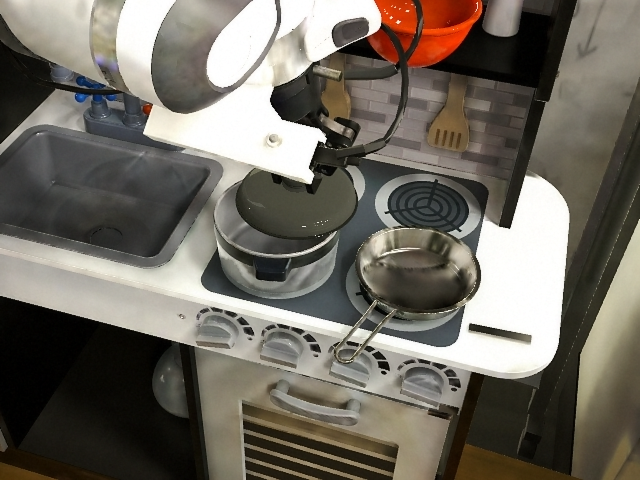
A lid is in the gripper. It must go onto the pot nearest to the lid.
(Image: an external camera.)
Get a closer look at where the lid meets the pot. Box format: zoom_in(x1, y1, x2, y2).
zoom_in(130, 70, 410, 350)
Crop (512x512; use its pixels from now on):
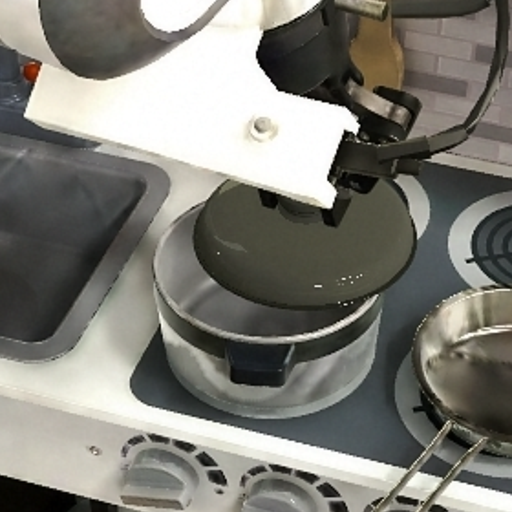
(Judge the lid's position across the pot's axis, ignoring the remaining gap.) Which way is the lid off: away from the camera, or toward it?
away
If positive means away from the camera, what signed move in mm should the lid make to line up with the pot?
-16 mm
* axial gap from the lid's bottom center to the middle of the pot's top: 0.002 m
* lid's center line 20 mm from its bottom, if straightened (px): [306, 209]
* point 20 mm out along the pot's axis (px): [270, 230]
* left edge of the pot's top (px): [152, 257]
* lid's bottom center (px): [305, 237]
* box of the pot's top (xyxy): [153, 186, 386, 340]
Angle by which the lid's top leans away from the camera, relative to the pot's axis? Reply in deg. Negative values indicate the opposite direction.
+1
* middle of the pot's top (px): [270, 259]
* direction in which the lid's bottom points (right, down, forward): [-0.03, 0.74, 0.67]
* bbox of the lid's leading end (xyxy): [194, 171, 416, 312]
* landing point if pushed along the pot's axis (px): [305, 240]
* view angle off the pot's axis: 49°
